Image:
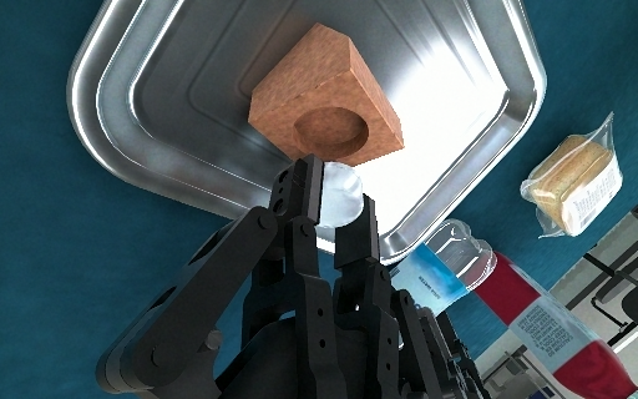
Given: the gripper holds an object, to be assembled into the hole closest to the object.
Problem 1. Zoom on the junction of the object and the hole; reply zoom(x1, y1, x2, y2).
zoom(260, 100, 440, 280)
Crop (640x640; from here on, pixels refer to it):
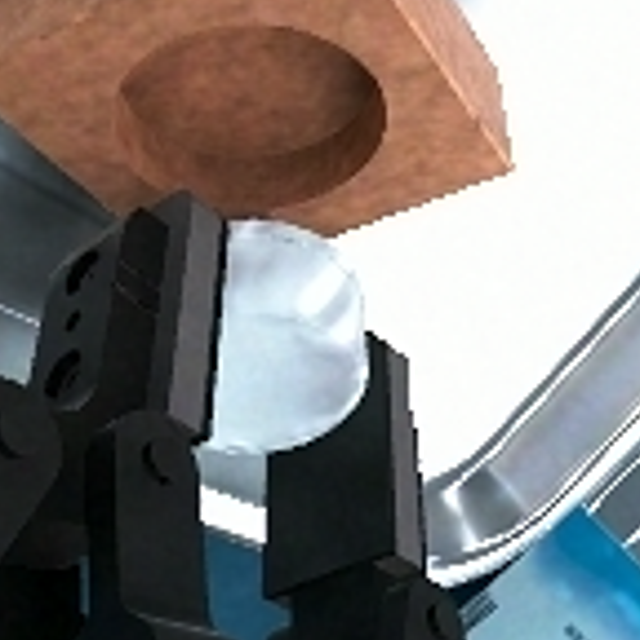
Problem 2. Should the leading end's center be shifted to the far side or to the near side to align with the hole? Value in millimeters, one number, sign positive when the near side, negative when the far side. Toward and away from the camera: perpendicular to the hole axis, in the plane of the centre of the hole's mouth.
21.4
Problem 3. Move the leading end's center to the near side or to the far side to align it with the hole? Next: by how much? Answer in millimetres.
near side, 21.4 mm
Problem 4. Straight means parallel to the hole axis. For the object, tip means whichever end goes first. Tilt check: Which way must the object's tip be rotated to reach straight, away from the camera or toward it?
The tip must be rotated 10° toward the camera.
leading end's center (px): (250, 300)
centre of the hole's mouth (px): (248, 126)
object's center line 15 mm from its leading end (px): (252, 380)
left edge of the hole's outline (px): (110, 129)
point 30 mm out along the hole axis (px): (250, 314)
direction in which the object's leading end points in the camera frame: [0.00, -0.75, 0.66]
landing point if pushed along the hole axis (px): (249, 223)
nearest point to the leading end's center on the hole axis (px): (249, 208)
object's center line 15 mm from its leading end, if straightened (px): (251, 392)
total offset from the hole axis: 21.4 mm
